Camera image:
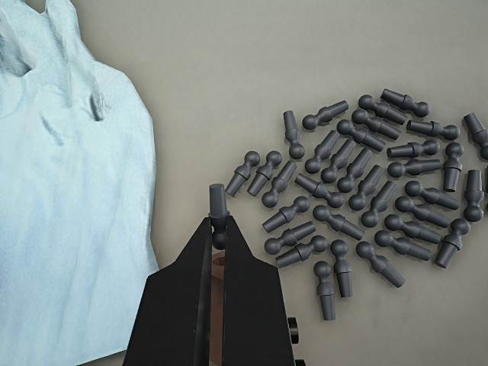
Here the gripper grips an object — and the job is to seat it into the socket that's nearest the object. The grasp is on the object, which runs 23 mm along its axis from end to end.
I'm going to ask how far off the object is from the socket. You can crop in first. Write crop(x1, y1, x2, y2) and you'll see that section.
crop(170, 140, 310, 280)
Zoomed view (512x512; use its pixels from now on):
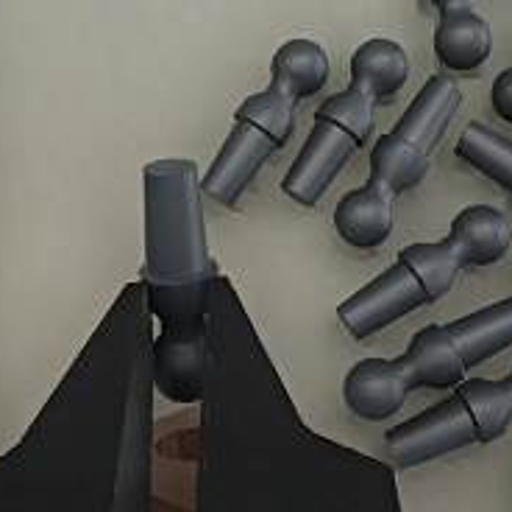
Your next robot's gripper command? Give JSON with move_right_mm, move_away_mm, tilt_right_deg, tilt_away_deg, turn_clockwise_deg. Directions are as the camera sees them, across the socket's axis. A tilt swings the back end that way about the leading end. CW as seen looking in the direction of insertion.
{"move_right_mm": 0.5, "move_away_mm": 0.4, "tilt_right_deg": 1, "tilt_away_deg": 11, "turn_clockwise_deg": 0}
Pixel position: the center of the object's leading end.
(189, 398)
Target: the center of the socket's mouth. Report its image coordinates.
(197, 443)
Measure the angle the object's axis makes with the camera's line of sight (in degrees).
60
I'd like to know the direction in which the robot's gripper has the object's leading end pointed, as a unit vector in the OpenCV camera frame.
[0.05, 0.94, 0.33]
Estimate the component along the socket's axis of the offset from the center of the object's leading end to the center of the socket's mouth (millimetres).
5
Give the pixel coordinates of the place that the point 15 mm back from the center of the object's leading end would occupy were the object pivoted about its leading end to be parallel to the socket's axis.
(180, 241)
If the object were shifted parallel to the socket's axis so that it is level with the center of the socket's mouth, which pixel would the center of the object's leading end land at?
(192, 445)
